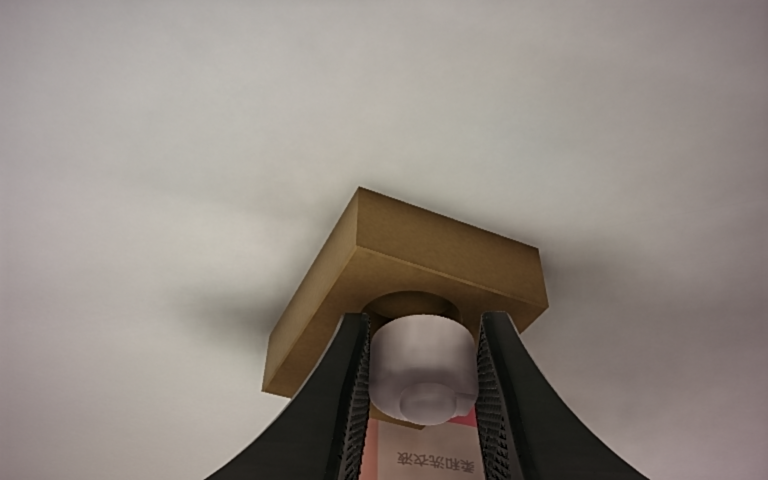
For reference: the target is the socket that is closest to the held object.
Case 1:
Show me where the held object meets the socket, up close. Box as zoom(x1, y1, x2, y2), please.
zoom(290, 200, 530, 440)
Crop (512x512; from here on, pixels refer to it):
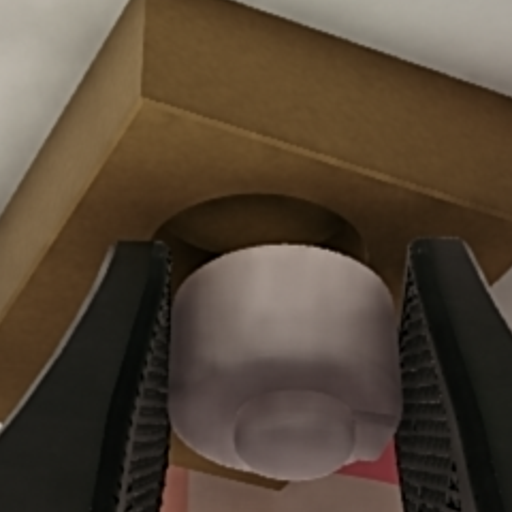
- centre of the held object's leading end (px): (282,307)
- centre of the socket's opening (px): (255,264)
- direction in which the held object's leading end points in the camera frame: [0.02, -0.73, 0.69]
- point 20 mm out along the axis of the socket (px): (258,409)
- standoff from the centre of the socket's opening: 9.5 mm
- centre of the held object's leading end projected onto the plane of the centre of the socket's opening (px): (280,240)
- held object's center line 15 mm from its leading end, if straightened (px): (286,423)
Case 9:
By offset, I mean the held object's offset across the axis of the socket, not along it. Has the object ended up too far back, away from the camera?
No
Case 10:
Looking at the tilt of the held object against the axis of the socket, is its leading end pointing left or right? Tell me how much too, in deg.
0°
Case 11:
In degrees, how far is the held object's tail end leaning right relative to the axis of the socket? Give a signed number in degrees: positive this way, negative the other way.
0
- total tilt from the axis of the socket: 0°
